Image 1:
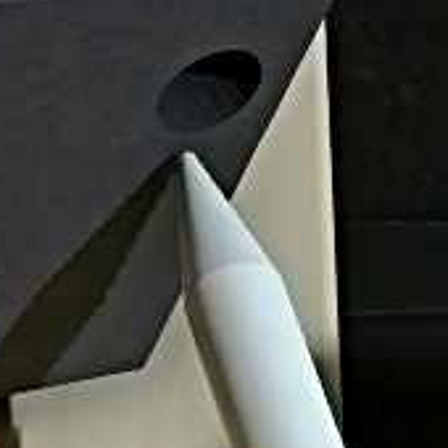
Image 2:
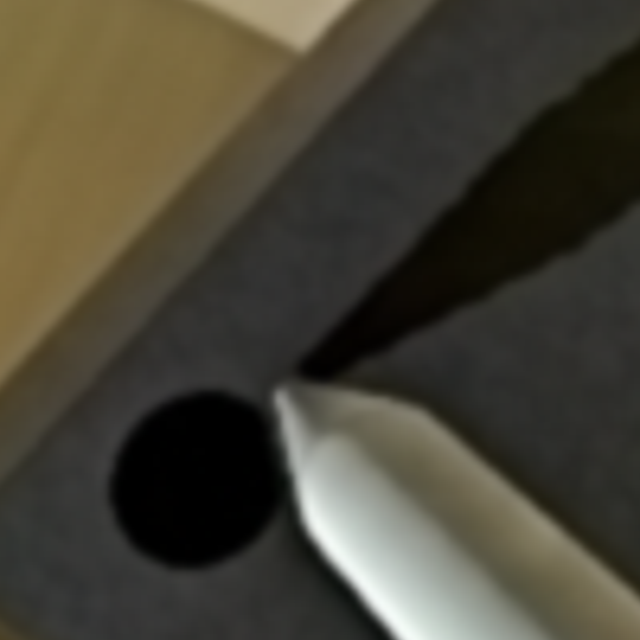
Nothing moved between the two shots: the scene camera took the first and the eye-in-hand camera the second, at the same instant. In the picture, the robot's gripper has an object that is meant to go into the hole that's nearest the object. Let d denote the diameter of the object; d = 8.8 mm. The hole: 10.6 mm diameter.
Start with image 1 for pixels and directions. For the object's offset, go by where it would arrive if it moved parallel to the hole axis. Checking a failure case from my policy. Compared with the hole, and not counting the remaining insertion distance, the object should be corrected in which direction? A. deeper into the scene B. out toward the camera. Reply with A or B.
B
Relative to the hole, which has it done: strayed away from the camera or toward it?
away
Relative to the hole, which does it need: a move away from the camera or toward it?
toward
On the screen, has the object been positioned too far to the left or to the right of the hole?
It has been positioned too far to the left.
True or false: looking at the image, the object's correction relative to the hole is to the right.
True
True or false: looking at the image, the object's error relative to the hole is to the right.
False
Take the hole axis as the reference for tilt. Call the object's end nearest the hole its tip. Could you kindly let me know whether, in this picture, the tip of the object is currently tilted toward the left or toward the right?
The tip is tilted toward the right.
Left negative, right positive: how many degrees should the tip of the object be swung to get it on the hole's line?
-8°
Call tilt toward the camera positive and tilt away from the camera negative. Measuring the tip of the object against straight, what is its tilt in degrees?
-9°
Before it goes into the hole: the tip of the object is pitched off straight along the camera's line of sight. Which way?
Away from the lens
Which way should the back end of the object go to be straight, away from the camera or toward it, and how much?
Away from the camera, 9 degrees.
